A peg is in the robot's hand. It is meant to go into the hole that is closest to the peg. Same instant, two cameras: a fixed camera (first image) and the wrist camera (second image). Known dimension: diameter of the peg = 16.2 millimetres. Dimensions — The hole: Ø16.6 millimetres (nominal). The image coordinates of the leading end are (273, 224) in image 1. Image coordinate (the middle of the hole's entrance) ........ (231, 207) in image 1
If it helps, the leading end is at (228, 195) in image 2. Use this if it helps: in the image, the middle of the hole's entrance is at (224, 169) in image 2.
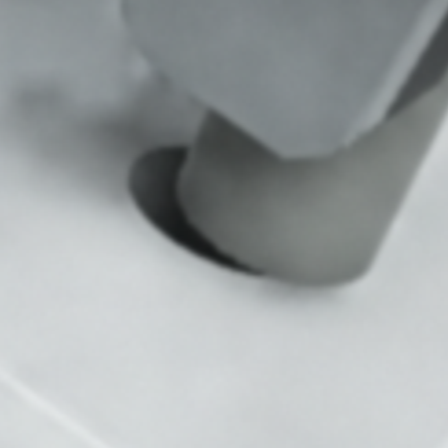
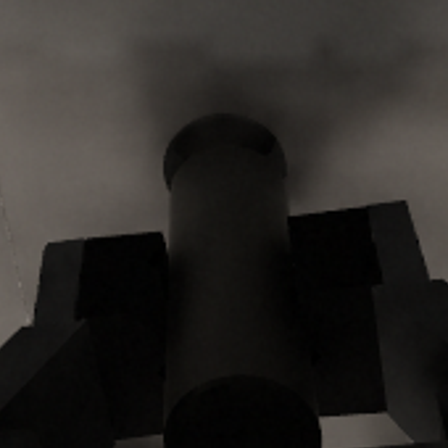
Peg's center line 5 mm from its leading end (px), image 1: (297, 171)
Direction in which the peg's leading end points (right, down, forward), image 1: [-0.32, 0.81, 0.50]
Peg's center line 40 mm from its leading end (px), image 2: (239, 387)
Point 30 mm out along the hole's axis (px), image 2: (231, 297)
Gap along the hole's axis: 0.9 mm
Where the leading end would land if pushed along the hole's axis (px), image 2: (228, 192)
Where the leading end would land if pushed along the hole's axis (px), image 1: (269, 233)
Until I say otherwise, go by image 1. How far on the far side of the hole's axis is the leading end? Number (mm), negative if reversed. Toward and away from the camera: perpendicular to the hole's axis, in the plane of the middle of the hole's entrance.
-1.2
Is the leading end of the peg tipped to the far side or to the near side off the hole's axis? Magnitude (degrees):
Far side, 0.1 degrees
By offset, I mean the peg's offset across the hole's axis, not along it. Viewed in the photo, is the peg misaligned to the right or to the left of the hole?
Right
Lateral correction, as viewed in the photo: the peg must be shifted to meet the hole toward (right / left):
Left
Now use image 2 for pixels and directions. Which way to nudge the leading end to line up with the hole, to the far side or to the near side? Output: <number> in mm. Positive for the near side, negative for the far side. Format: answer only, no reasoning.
3.6
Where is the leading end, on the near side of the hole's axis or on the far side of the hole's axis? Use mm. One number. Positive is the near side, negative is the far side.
-3.6
